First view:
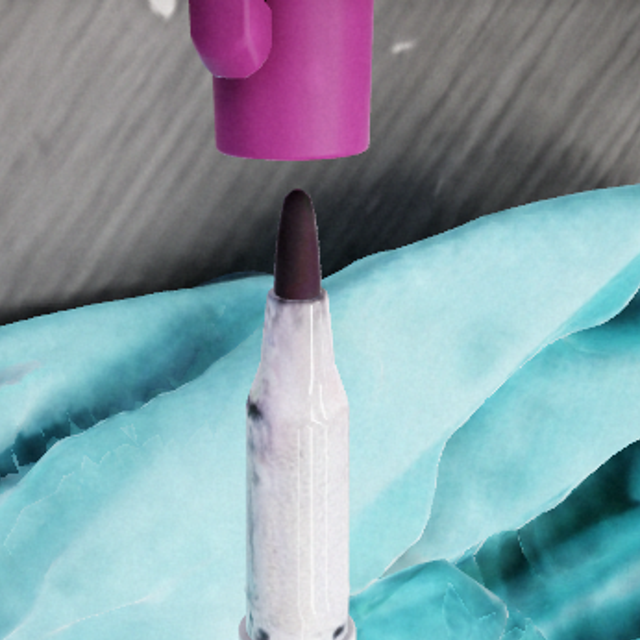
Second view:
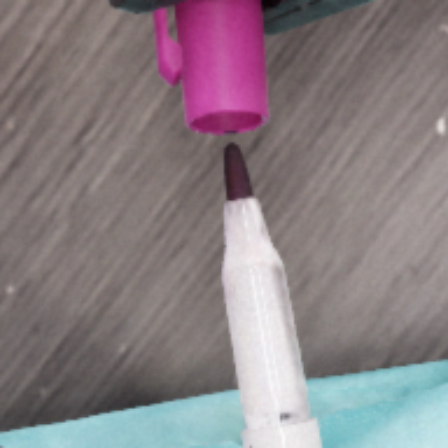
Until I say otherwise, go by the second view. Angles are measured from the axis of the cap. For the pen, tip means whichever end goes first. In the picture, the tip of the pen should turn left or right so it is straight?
right
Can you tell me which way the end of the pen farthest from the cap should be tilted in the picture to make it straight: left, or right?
Left
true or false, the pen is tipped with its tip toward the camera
true
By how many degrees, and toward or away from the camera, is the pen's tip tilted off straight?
5.5 degrees, toward the camera.
